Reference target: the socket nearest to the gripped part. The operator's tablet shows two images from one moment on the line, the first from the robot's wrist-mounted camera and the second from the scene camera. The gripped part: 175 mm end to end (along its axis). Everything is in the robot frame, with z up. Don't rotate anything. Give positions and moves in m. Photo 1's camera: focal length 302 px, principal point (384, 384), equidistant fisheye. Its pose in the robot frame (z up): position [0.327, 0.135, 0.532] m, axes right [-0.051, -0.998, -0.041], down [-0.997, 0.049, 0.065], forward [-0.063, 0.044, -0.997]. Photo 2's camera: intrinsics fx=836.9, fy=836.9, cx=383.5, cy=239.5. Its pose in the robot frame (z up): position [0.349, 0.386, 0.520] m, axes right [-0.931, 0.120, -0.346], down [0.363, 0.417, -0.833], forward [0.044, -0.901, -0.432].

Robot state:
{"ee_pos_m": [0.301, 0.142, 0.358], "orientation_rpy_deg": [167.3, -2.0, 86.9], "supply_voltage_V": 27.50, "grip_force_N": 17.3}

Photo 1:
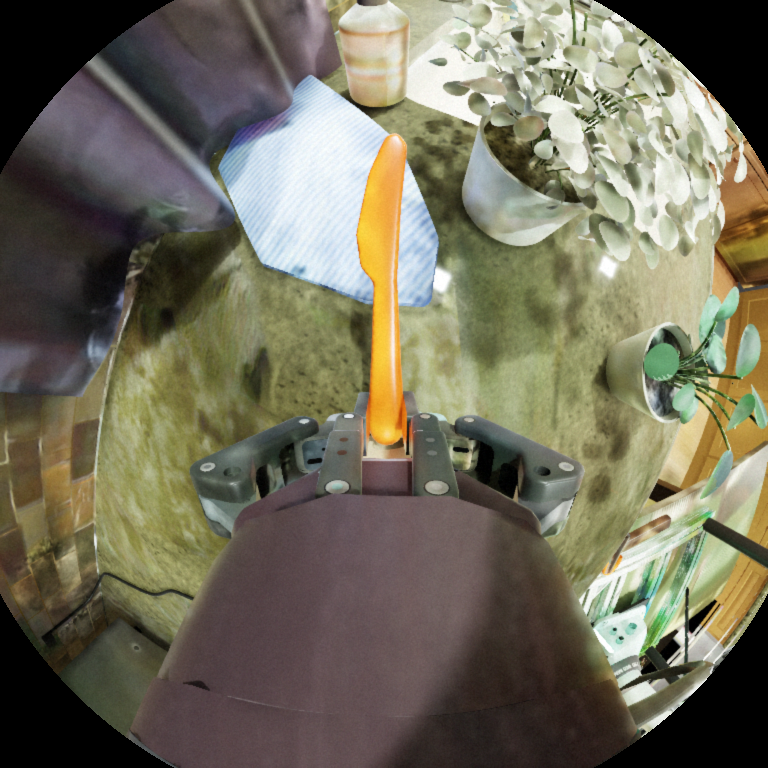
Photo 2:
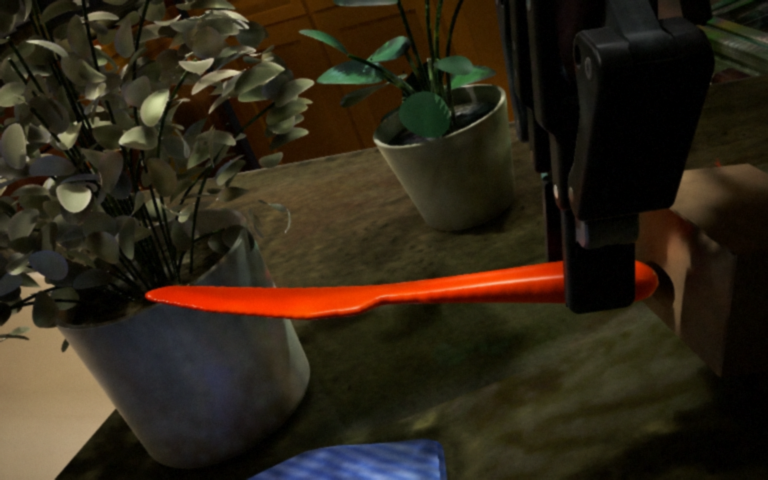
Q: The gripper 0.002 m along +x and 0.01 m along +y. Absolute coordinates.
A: [0.303, 0.152, 0.358]
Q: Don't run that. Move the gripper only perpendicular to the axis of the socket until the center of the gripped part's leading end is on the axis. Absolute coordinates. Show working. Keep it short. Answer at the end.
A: Now at [0.301, 0.142, 0.358]
Move by [0.001, -0.001, -0.003]
x: 0.301 + 0.001 = 0.302
y: 0.142 - 0.001 = 0.141
z: 0.358 - 0.003 = 0.355
Final answer: [0.302, 0.141, 0.355]
